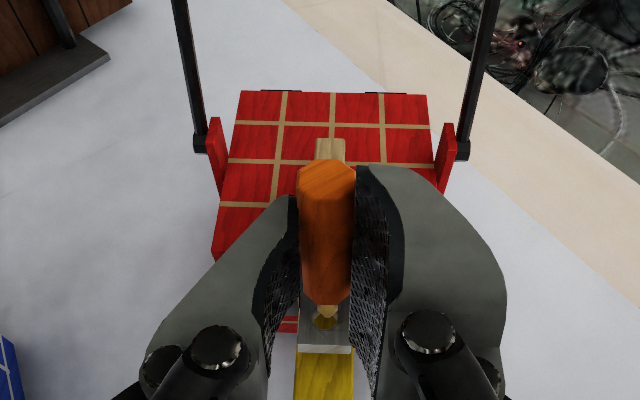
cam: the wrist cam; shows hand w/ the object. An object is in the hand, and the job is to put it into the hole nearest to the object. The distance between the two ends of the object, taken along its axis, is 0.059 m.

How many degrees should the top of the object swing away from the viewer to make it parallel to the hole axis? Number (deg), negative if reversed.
-6
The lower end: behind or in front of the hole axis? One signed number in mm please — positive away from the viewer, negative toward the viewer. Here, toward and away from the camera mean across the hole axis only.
0
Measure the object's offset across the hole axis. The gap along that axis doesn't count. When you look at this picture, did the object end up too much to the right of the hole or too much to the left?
right
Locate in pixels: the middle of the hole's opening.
(325, 316)
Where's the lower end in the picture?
(327, 313)
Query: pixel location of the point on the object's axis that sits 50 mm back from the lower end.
(326, 204)
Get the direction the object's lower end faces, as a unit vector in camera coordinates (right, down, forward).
[0.02, 0.66, 0.75]
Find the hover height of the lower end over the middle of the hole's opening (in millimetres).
2 mm
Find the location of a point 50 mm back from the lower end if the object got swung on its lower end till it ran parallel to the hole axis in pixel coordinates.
(328, 221)
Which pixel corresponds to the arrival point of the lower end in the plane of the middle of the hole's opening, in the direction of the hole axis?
(327, 316)
